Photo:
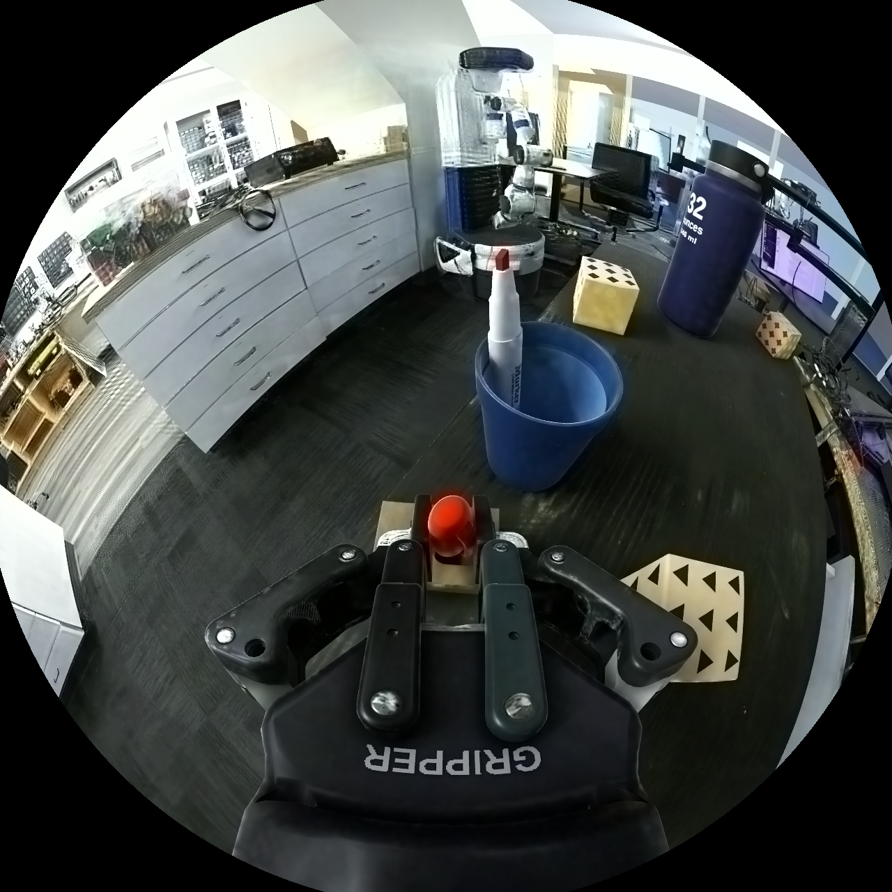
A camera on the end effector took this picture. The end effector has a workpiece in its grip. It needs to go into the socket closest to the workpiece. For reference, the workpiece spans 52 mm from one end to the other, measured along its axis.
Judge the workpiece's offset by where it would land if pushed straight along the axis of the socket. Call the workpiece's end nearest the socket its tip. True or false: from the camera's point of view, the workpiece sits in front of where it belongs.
False

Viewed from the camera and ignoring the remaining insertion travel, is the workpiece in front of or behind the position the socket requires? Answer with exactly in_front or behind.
behind

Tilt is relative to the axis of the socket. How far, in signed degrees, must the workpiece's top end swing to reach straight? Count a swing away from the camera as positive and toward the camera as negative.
+6°

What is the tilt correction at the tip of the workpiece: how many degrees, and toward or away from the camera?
6° toward the camera

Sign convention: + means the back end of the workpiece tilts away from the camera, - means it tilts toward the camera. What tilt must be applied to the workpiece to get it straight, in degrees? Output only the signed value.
+6
